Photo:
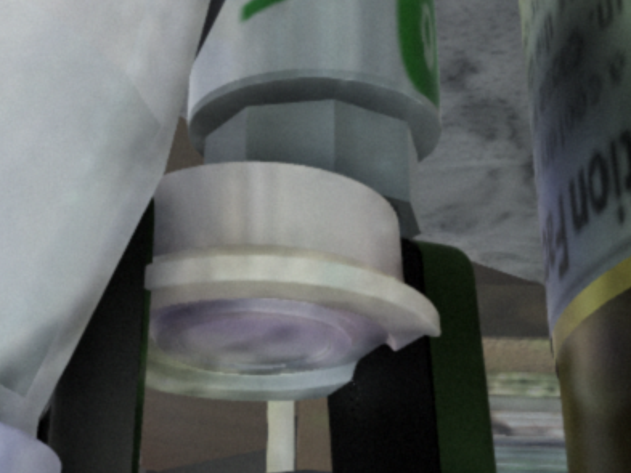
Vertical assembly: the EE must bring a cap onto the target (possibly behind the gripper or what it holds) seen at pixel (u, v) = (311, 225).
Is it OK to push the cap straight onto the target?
No. Swing the cap's rear end 5° away from the camera, pivoting on its leading end. Move the cap 6.0 mm right and 7.1 mm away from the camera. Then push it straight on.
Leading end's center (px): [254, 225]
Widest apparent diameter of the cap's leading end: 286 px
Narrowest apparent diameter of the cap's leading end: 123 px
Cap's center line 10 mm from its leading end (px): [254, 319]
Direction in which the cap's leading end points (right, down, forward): [0.02, -0.87, 0.50]
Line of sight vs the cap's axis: 65°
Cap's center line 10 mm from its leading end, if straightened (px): [251, 322]
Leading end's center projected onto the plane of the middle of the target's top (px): [254, 199]
